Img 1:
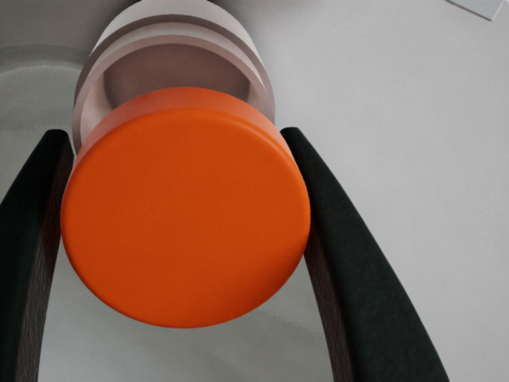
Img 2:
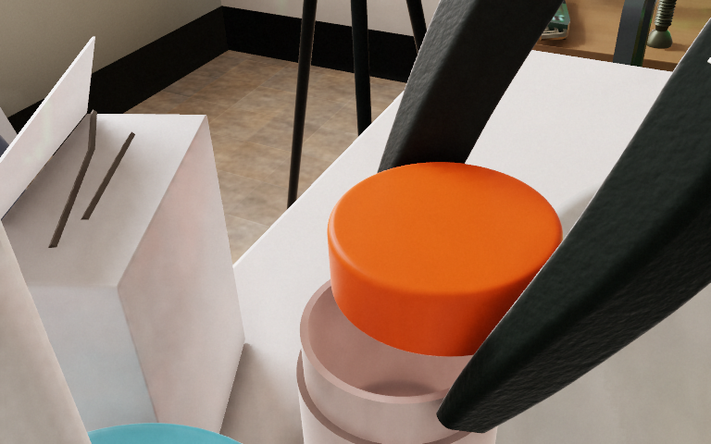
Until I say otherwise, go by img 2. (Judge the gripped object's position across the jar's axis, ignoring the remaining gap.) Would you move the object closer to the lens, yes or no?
Yes

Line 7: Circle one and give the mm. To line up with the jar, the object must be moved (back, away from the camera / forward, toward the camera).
Forward, toward the camera, 7.0 mm

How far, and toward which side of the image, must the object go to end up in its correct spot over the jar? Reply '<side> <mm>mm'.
left 9.8mm

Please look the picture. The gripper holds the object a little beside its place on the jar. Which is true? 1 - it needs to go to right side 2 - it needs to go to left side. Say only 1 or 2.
2

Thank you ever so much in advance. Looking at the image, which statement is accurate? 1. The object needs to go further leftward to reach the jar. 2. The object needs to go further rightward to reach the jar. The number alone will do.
1
